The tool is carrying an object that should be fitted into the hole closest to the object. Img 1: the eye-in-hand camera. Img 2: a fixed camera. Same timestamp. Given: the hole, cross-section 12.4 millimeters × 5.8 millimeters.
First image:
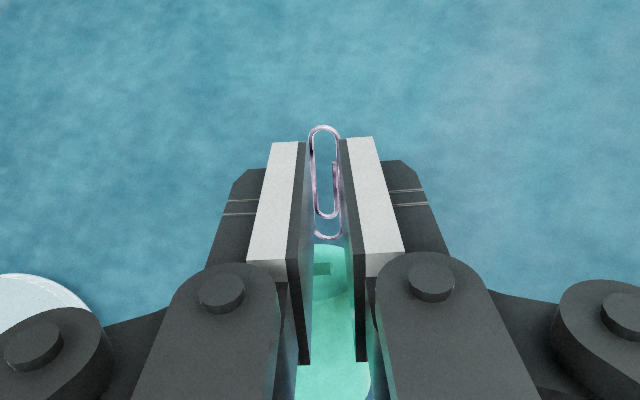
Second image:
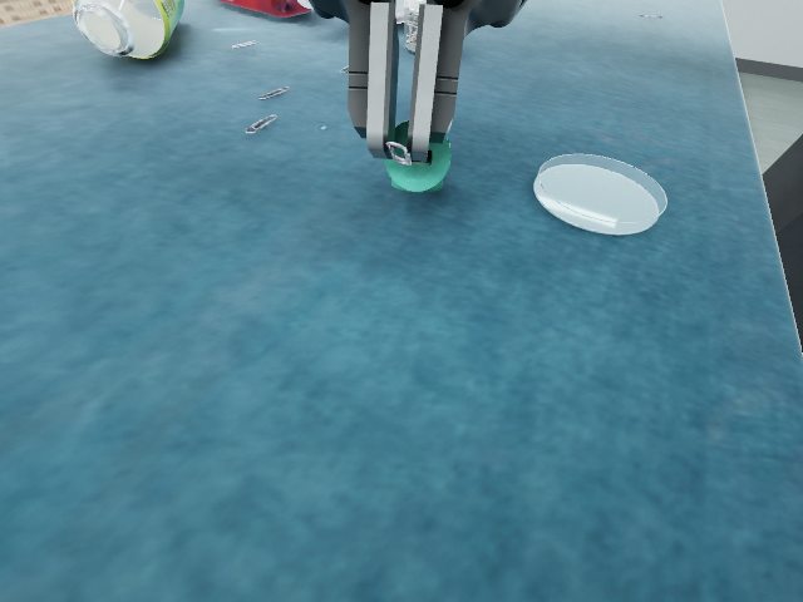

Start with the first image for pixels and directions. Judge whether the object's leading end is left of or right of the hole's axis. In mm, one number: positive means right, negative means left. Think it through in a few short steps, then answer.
Leading end at (328, 240), hole at (307, 269)
Gap along the axis ≈ 6.3 mm
Pushed straight in, it lands at (330, 263)
Its miss has a component of 23.6 px right
Scale that way ≈ 4.25 px/mm
Offset = 23.6 / 4.25 = 5.6 mm
=> 5.6
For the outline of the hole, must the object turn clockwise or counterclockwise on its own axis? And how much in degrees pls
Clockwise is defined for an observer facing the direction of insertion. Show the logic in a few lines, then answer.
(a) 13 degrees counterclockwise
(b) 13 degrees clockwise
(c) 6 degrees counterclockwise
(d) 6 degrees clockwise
Across its leading end, its midline runs from (315, 239) to (341, 241)
Matched to the hole, that would run from (315, 240) to (341, 239)
So it's rolled about 13° clockwise
=> a
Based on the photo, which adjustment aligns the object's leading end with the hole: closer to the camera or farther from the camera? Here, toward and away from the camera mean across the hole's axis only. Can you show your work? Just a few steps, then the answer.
Leading end at (328, 240), hole at (307, 269)
Gap along the axis ≈ 6.3 mm
Pushed straight in, it lands at (330, 263)
Its miss has a component of 3.8 px farther from the camera
Scale that way ≈ 2.09 px/mm
Offset = 3.8 / 2.09 = 1.8 mm
=> closer
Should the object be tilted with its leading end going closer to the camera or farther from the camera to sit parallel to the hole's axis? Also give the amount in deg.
closer, 13 degrees
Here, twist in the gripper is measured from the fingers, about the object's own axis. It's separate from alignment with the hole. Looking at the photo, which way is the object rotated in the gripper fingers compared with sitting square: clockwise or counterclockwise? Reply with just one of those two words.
clockwise
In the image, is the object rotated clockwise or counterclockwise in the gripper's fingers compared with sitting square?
clockwise
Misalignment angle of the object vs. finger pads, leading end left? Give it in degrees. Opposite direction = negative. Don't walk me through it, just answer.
0
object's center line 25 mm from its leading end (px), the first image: (322, 142)
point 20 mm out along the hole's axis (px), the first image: (299, 188)
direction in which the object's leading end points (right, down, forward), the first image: [0.06, 0.83, 0.56]
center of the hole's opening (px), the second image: (417, 157)
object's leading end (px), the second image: (402, 162)
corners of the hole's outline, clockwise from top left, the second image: (402, 148), (433, 150), (431, 165), (401, 163)
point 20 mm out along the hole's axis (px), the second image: (415, 159)
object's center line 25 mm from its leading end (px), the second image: (398, 147)
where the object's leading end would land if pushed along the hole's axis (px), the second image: (403, 161)
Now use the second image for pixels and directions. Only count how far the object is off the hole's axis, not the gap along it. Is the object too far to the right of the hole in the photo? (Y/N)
N
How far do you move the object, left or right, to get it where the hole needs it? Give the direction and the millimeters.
5.6 mm right
